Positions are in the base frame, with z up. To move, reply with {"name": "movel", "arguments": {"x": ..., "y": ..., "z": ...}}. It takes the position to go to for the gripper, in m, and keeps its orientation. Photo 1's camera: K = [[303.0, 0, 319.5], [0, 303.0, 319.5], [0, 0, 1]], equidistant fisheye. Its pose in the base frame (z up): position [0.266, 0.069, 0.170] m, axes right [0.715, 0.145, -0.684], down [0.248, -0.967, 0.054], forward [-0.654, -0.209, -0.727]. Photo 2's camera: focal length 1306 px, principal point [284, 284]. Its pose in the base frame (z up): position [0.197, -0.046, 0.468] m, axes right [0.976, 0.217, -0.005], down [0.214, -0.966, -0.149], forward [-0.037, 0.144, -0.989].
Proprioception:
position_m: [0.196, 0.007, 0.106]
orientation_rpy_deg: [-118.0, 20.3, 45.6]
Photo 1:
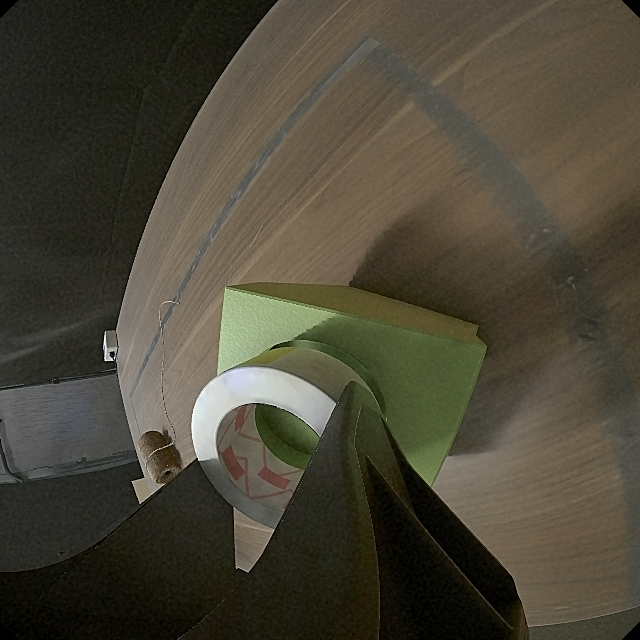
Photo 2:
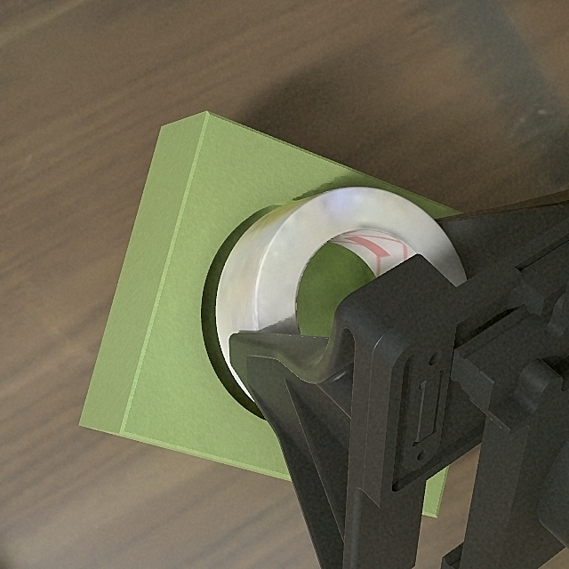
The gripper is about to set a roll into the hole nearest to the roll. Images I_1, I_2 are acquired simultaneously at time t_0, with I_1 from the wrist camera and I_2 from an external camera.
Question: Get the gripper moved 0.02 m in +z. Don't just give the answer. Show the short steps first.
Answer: Now at [0.196, 0.007, 0.106]
Move by [0.000, 0.000, 0.020]
x: 0.196 + 0.000 = 0.196
y: 0.007 + 0.000 = 0.007
z: 0.106 + 0.020 = 0.126
Final answer: {"name": "movel", "arguments": {"x": 0.196, "y": 0.007, "z": 0.126}}
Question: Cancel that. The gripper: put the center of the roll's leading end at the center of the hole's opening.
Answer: {"name": "movel", "arguments": {"x": 0.191, "y": 0.007, "z": 0.097}}
